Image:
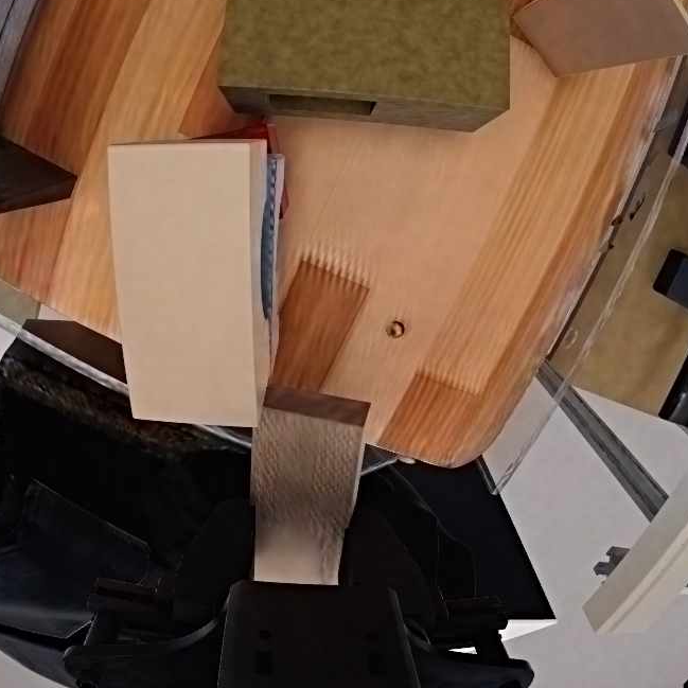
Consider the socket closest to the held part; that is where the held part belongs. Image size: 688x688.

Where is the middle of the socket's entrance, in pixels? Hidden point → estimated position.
(319, 104)

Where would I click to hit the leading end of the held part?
(314, 403)

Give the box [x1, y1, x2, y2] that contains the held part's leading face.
[253, 381, 372, 427]

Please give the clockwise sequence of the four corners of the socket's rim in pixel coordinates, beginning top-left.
(262, 93), (377, 101), (370, 115), (267, 108)

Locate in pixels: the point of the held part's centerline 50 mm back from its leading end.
(302, 537)

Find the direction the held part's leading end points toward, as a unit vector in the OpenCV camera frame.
[0.10, -0.98, -0.19]

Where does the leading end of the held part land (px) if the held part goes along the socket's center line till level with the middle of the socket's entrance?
(336, 92)

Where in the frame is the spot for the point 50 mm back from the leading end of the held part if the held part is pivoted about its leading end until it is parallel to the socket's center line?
(305, 557)

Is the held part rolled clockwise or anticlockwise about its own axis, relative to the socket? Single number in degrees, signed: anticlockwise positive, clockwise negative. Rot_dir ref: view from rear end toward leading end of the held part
14

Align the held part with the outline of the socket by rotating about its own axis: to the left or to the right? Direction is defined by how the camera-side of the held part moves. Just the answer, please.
Right

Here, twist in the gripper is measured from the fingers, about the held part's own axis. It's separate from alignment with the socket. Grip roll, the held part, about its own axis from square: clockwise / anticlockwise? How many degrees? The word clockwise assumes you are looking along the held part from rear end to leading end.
Anticlockwise, 16°

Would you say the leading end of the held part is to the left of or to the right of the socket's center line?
Right

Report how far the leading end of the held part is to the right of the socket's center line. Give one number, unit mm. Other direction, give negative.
4.3

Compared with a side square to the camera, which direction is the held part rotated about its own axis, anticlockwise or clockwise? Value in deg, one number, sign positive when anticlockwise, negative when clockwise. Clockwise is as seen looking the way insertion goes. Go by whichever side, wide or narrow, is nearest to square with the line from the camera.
12

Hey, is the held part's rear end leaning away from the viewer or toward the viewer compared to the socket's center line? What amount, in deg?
Away, 11°

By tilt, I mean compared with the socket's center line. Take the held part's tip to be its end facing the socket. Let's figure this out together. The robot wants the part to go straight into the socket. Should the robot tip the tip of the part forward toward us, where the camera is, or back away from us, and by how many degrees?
Back away from us, 11 degrees.

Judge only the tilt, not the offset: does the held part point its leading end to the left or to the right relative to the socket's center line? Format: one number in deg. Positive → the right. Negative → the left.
1

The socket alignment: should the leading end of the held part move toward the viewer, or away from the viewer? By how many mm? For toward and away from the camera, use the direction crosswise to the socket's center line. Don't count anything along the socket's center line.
Away, 14.8 mm
